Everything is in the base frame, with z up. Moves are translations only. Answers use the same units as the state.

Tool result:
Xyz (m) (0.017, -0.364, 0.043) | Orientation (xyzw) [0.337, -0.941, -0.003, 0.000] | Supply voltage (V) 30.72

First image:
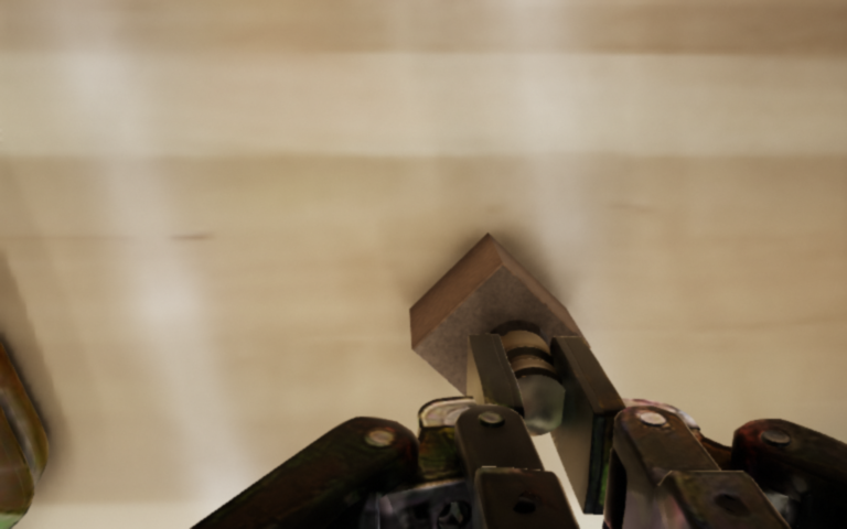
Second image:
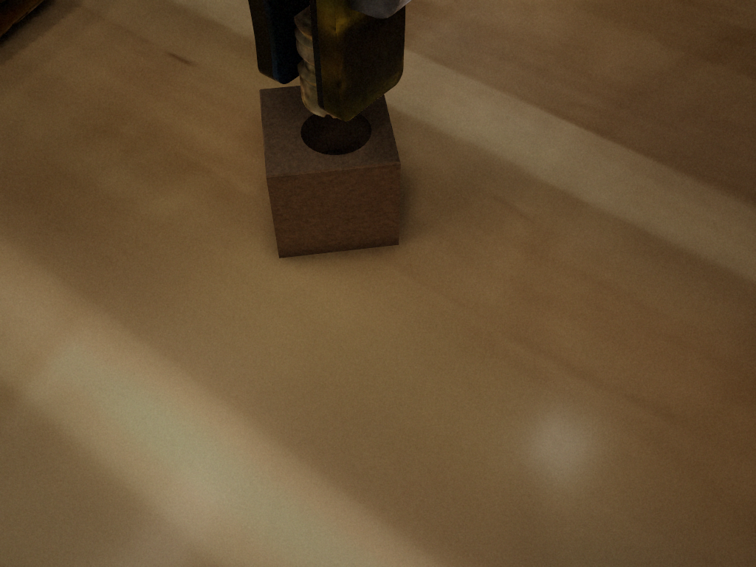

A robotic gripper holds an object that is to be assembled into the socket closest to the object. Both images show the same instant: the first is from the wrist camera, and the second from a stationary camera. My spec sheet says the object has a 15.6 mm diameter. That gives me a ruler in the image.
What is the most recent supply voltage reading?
30.72 V
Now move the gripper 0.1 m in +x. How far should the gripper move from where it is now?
(0.100, 0.000, 0.000)
